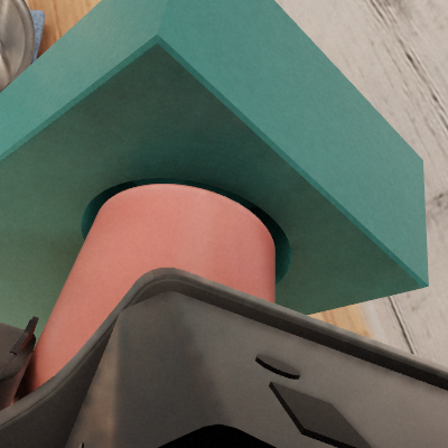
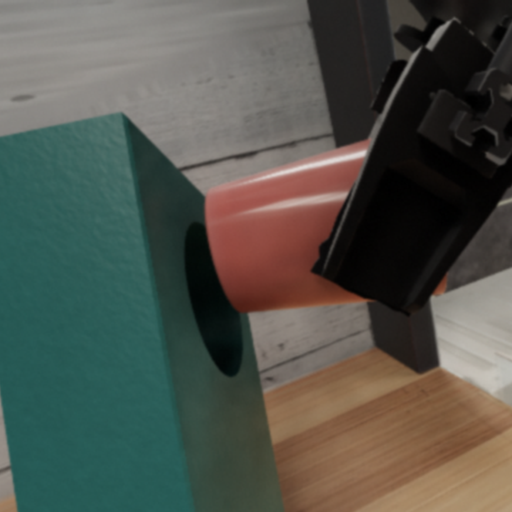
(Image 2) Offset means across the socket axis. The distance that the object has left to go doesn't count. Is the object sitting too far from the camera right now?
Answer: No
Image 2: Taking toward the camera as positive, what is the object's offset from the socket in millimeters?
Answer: 6 mm
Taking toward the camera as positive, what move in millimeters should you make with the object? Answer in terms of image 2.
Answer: -6 mm
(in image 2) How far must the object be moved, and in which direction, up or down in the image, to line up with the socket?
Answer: 12 mm down
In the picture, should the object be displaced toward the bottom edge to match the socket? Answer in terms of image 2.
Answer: Yes
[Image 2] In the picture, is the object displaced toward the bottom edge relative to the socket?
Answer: No
